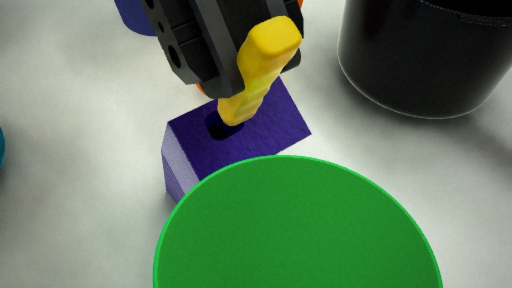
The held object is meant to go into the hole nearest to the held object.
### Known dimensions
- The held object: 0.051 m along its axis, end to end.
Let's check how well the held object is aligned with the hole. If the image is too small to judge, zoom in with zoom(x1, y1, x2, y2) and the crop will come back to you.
zoom(160, 40, 280, 160)
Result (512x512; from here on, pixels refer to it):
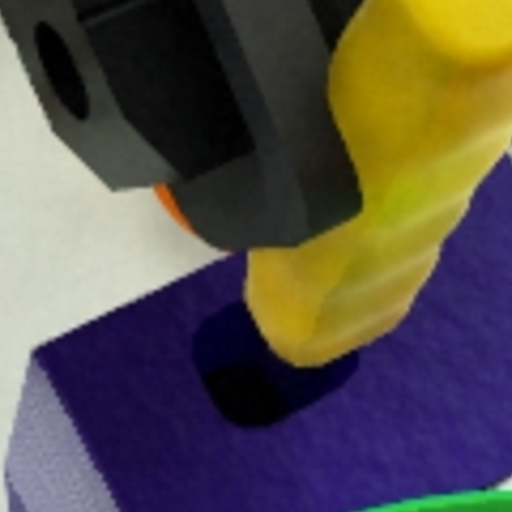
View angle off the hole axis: 17°
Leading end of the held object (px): (323, 303)
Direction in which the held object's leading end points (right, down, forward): [-0.23, 0.28, 0.93]
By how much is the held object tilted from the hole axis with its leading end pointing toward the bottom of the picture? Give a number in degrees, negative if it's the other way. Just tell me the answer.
5
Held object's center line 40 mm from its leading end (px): (448, 65)
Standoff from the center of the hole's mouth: 13.3 mm
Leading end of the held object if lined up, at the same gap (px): (306, 310)
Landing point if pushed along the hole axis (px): (291, 344)
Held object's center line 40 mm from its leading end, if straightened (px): (462, 123)
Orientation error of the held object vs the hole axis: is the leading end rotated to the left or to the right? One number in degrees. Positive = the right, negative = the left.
1
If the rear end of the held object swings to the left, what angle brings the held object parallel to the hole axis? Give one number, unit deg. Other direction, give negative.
-1
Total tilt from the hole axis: 5°
